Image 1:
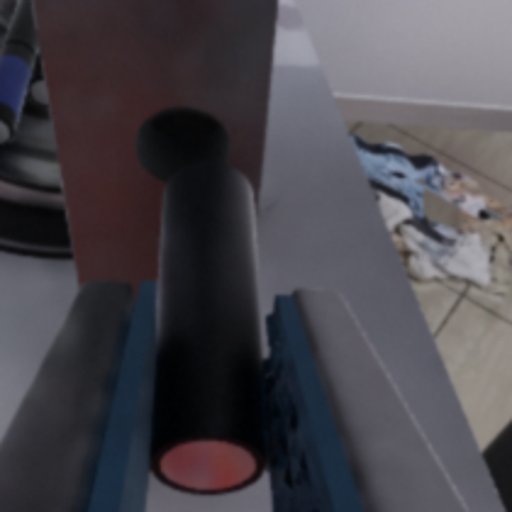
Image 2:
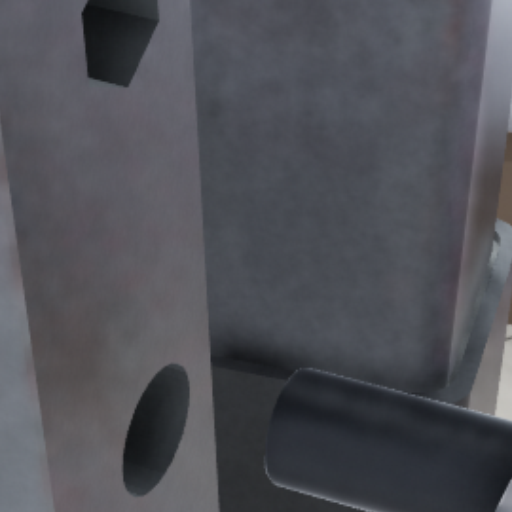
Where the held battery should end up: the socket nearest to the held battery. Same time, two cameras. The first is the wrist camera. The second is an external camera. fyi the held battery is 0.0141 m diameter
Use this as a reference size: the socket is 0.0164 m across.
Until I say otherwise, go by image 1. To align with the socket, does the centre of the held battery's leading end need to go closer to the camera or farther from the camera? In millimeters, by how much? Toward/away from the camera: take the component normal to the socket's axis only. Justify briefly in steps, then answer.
Image 1: leading end at (208, 190), socket at (182, 148)
Image 2: leading end at (277, 422), socket at (157, 429)
Let g be the gap along the axis, d the offset away from image 1's camera, and s the offset to the right in image 1
s ≈ 4.5 mm
In image 1 it looks 6.2 mm out along the axis: 0.61 g + 0.79 d - 0.02 s = 6.2
In image 2 it looks 13.1 mm out along the axis: 0.92 g + 0.28 d + 0.26 s = 13.1
Solving: g = 13.8 mm, d = -2.7 mm
=> 2.7 mm farther
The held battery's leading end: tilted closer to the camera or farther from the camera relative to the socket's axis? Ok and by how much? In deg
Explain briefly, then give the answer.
Leading end at (208, 190)
50 mm back along its center line: (207, 463)
If it were straight, that would be at (201, 469)
The difference has a component of 5.9 px closer to the camera
At about 4.23 px/mm, that's 5.9 / 4.23 = 1.4 mm
Its tail end leans asin(1.4 / 50) = 2° that way, so its leading end points farther from the camera
=> 2 deg farther
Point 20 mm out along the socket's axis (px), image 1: (178, 228)
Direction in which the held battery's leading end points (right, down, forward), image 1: [0.00, -0.76, 0.65]
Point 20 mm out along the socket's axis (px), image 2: (310, 478)
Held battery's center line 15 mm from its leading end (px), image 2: (396, 454)
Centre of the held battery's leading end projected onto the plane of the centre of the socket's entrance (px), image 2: (174, 390)
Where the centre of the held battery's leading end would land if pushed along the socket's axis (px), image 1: (209, 137)
